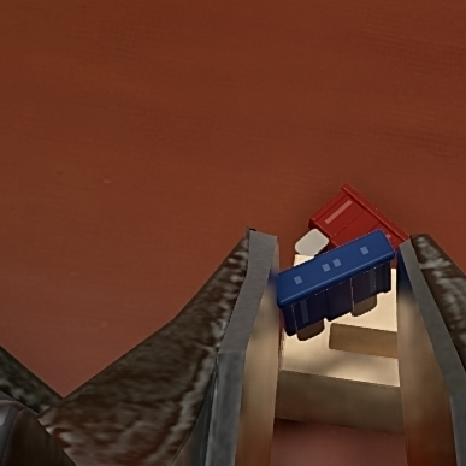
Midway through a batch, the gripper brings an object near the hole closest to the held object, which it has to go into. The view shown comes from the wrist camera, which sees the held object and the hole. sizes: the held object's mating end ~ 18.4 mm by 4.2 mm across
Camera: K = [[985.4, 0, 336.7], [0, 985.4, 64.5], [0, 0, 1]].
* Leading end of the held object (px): (338, 323)
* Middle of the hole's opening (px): (382, 343)
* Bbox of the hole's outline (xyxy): [327, 322, 435, 364]
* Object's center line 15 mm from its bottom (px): (333, 280)
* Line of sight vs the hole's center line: 27°
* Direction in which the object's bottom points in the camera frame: [0.05, 0.65, 0.76]
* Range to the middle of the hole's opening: 18.6 cm
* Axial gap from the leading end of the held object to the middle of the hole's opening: 15.8 mm
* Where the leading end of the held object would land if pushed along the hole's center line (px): (326, 363)
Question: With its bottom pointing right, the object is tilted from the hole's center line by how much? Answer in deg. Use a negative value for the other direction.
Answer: 10
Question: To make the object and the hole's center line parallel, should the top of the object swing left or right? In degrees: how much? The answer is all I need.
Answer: Right, 10°
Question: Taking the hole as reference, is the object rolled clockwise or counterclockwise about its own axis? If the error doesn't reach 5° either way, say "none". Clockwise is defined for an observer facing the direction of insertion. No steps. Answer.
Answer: Counterclockwise
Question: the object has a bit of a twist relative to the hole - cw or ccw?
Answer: ccw
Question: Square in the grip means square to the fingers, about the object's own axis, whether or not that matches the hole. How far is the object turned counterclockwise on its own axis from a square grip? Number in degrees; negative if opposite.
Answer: 25
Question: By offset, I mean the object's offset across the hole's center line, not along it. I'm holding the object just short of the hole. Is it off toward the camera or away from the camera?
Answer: It's off toward the camera.
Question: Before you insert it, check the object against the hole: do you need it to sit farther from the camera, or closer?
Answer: Farther
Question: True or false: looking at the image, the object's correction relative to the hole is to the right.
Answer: True
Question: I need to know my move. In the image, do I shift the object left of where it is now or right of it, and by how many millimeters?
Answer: Right of it, 8.2 mm
